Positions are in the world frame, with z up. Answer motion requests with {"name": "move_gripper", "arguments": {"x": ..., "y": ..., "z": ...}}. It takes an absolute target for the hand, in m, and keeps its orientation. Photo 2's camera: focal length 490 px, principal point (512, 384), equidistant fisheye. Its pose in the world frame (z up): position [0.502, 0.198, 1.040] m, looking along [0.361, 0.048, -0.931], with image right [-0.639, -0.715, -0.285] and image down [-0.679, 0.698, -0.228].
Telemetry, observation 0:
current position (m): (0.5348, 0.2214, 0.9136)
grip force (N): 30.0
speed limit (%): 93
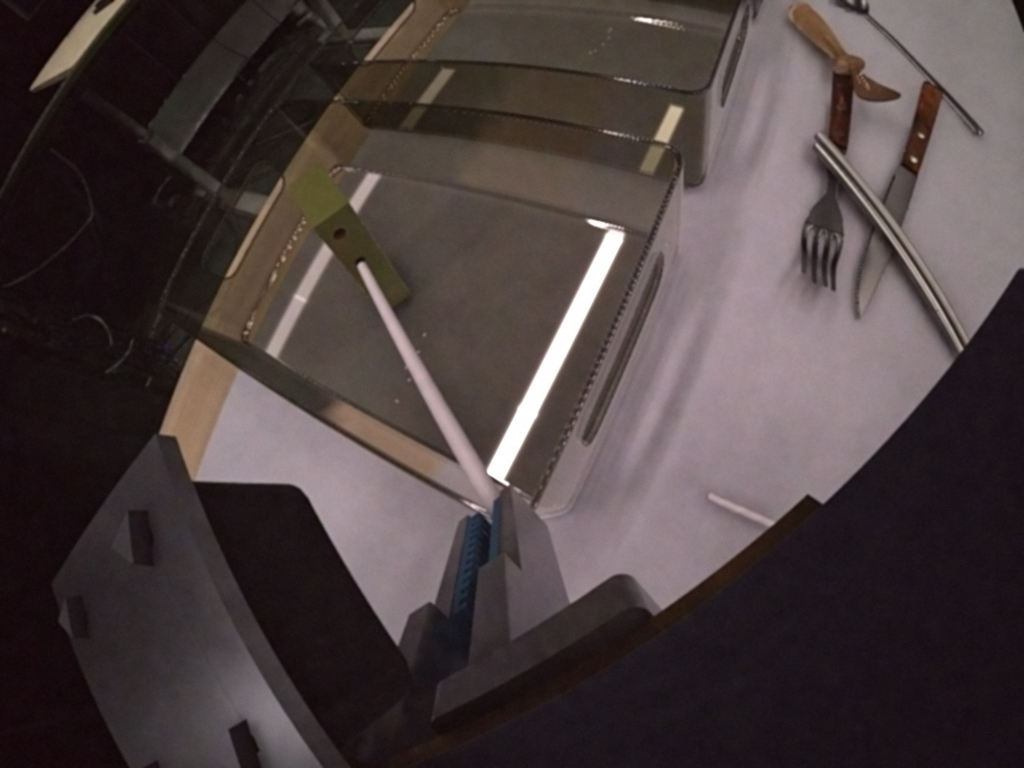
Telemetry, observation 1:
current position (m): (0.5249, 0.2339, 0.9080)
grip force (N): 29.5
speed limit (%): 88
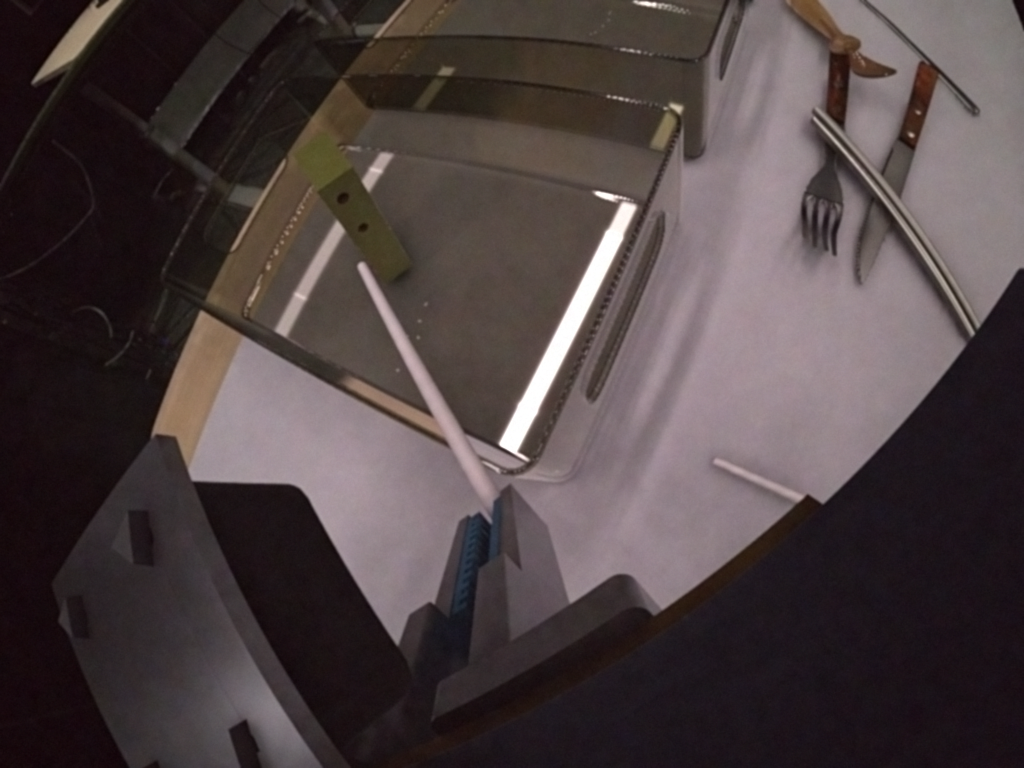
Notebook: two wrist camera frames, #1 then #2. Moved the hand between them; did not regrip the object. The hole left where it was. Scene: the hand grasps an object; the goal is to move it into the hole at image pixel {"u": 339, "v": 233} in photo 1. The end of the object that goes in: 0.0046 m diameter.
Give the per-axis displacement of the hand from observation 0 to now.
(-0.0099, 0.0125, -0.0056)
